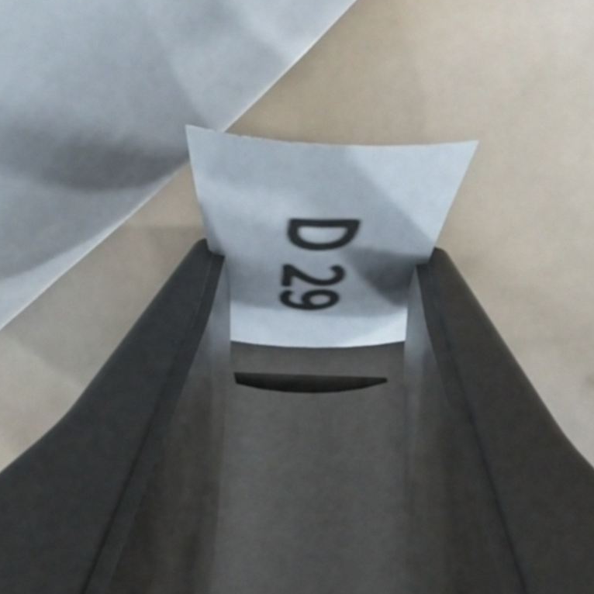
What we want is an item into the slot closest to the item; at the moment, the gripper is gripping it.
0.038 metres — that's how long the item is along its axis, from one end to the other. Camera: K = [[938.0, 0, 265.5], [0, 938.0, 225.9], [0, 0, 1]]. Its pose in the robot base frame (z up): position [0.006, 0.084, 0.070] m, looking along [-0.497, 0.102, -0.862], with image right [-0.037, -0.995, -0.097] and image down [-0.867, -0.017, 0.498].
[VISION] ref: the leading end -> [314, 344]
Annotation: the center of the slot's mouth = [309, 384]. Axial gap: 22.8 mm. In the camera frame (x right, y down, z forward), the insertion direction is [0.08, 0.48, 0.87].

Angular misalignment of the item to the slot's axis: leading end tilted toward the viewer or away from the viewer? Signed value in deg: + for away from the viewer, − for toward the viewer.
1
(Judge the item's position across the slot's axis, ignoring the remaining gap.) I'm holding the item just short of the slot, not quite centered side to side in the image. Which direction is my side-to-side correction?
Leftward.
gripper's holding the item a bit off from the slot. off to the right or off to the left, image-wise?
to the right
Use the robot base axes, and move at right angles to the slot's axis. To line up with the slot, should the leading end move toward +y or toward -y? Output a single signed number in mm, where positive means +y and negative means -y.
1.5
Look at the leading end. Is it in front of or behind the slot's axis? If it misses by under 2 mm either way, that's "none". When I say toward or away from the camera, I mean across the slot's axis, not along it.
In front
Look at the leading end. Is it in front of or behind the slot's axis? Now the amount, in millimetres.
3.9 mm in front
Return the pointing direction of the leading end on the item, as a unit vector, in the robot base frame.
[-0.84, 0.08, -0.53]
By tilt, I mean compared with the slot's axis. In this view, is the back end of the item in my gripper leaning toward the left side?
No
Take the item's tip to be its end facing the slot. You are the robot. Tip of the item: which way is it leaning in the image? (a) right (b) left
b
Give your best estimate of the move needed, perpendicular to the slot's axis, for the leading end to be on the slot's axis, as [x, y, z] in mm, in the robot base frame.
[1.9, 1.5, -3.2]
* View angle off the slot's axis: 19°
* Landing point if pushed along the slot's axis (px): [320, 413]
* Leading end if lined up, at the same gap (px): [300, 310]
